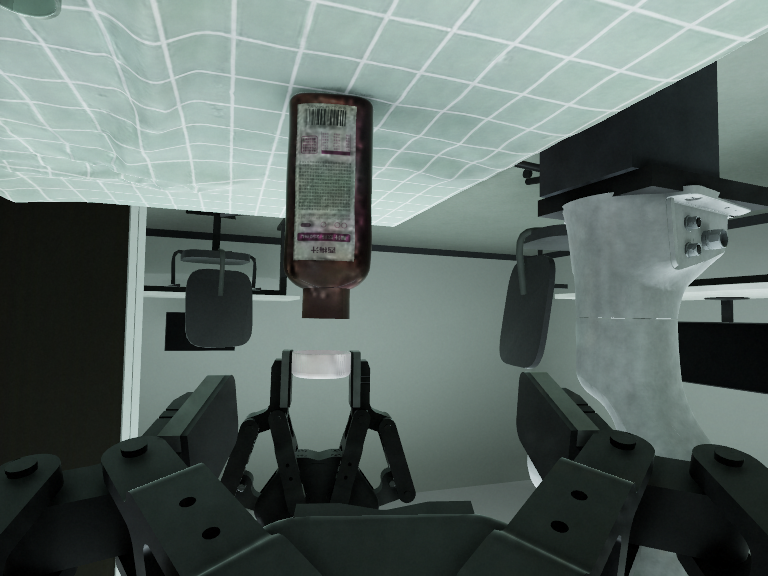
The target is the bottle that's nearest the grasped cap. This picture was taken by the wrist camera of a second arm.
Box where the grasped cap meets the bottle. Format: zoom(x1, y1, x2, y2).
zoom(280, 300, 390, 410)
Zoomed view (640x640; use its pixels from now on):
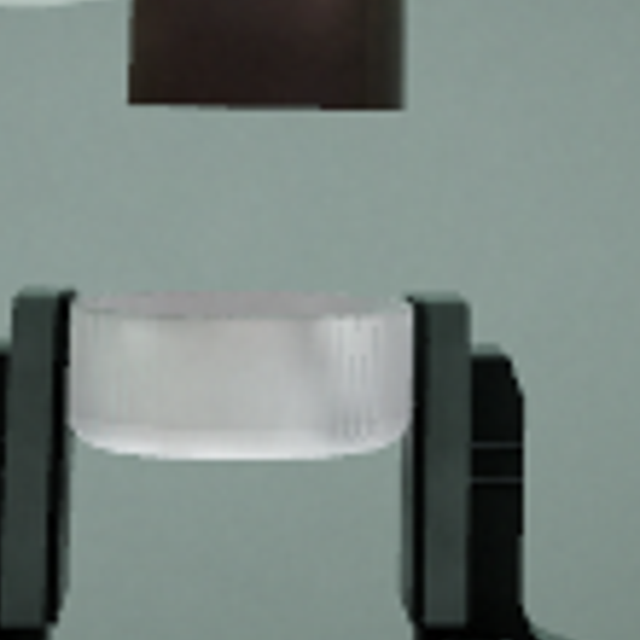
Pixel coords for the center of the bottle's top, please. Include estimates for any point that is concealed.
[266, 108]
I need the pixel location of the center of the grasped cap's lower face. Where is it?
[243, 302]
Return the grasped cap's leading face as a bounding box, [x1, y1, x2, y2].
[67, 289, 414, 316]
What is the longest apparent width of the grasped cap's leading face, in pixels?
347
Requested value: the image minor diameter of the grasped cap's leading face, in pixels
27
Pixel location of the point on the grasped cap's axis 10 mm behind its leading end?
[240, 385]
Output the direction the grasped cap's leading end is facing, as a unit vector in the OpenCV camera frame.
[0.02, -1.00, 0.06]
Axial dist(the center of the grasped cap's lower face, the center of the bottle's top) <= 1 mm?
No
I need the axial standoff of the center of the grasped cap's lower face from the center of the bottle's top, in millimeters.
23.4
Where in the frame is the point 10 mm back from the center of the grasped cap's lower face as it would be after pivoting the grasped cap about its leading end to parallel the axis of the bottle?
[240, 386]
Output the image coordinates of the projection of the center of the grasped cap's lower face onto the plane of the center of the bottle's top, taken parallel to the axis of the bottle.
[248, 108]
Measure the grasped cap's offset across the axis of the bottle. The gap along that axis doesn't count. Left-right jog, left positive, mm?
-2.3 mm
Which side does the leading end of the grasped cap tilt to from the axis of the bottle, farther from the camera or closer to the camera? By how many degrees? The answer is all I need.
0.1° closer
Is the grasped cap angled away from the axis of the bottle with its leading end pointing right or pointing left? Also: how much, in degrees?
0.0°
